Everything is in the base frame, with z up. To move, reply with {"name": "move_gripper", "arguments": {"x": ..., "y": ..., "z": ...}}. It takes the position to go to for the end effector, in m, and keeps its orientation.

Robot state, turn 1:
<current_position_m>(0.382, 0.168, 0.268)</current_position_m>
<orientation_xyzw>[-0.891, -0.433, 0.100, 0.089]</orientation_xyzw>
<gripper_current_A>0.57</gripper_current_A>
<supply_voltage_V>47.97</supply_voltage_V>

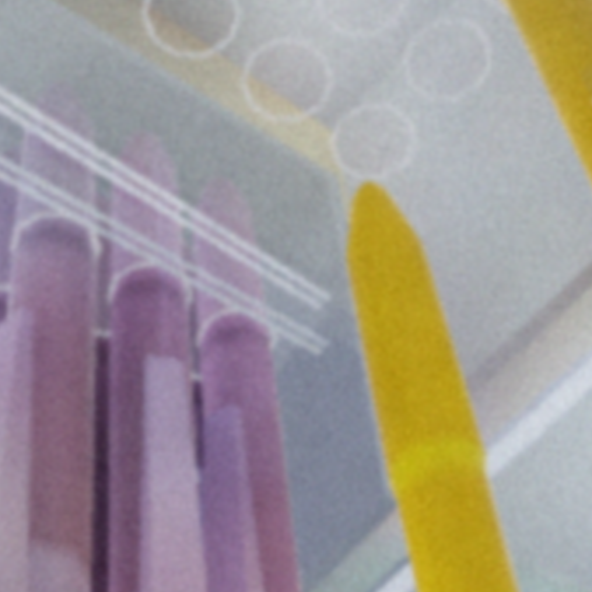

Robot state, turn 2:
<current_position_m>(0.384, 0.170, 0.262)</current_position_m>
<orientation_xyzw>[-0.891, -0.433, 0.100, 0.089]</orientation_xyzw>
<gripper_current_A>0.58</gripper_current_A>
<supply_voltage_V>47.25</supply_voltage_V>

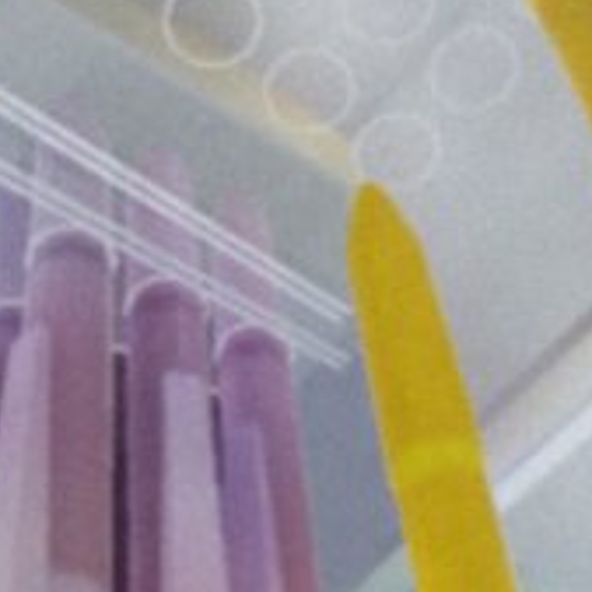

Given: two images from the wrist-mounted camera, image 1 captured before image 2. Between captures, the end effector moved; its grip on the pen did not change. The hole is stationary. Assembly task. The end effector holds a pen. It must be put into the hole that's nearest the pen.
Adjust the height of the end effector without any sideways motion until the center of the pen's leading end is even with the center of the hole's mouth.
{"name": "move_gripper", "arguments": {"x": 0.384, "y": 0.170, "z": 0.258}}
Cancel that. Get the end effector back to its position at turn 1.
{"name": "move_gripper", "arguments": {"x": 0.382, "y": 0.168, "z": 0.268}}
